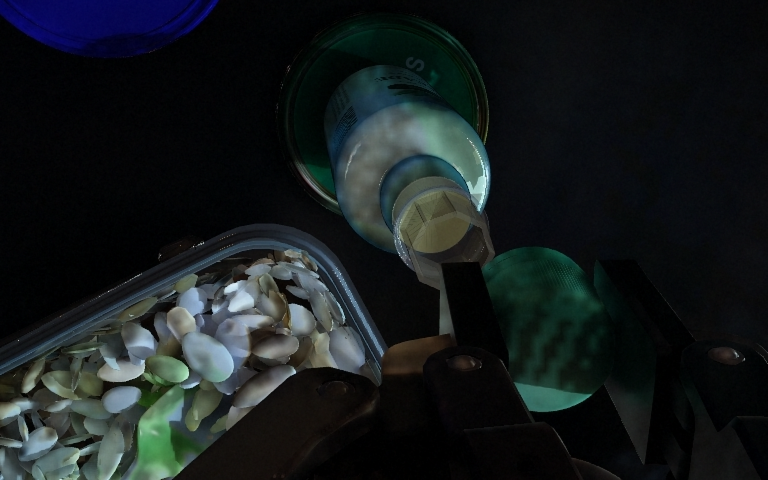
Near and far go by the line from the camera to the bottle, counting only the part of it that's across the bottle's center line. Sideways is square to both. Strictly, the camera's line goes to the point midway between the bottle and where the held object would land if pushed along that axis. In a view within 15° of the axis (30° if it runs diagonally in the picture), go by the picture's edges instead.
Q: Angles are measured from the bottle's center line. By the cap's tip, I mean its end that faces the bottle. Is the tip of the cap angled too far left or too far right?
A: Too far right
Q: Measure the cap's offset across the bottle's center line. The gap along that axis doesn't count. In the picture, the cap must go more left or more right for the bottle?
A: More left
